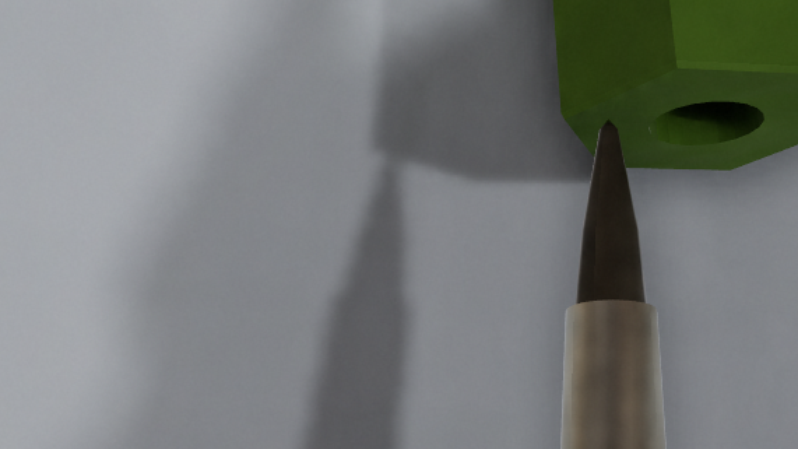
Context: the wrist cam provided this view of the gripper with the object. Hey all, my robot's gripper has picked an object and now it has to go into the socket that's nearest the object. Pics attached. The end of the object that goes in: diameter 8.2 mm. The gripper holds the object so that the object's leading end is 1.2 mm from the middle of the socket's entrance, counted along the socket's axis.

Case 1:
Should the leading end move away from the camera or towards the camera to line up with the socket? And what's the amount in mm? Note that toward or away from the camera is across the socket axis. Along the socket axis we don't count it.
Away, 7 mm
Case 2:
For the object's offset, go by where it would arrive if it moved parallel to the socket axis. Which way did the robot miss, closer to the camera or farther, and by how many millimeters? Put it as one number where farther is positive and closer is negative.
-7 mm
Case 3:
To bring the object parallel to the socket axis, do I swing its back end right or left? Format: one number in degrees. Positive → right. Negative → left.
+4
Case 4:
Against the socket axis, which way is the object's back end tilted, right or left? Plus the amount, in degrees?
Left, 4 degrees
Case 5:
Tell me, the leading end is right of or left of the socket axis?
Left
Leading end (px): (608, 118)
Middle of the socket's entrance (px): (706, 124)
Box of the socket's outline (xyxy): [649, 101, 764, 145]
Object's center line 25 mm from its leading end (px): (612, 413)
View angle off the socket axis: 69 degrees
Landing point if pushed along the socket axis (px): (607, 106)
